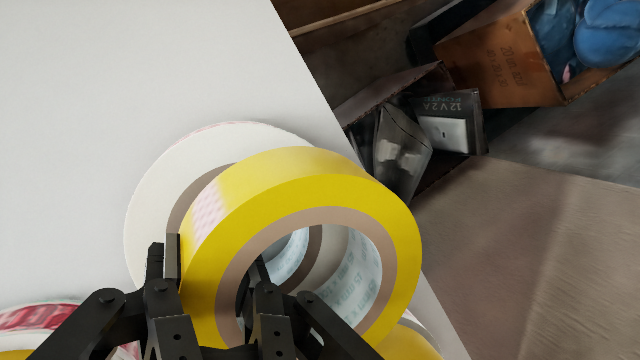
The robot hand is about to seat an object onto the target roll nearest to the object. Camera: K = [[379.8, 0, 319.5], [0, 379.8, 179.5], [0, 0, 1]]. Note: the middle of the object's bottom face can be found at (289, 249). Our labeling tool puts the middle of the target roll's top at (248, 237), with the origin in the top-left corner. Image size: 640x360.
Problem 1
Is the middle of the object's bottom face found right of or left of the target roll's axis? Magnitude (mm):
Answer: 20.2 mm right
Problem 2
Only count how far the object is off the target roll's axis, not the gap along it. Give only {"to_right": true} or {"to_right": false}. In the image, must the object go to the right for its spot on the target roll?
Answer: {"to_right": false}
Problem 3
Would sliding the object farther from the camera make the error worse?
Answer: Yes
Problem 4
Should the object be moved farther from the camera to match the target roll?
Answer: No
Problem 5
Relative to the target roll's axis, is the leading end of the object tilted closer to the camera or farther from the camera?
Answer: Closer
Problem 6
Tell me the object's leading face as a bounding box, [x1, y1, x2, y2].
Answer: [174, 145, 383, 335]
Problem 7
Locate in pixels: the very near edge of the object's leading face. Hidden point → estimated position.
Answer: (254, 154)
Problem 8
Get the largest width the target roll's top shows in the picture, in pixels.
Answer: 233
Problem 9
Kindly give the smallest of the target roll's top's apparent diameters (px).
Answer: 213
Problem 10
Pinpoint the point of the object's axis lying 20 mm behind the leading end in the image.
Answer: (299, 268)
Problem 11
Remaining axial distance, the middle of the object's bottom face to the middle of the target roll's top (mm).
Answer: 16.0 mm
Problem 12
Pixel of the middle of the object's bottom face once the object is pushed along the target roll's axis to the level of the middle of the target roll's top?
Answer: (284, 239)
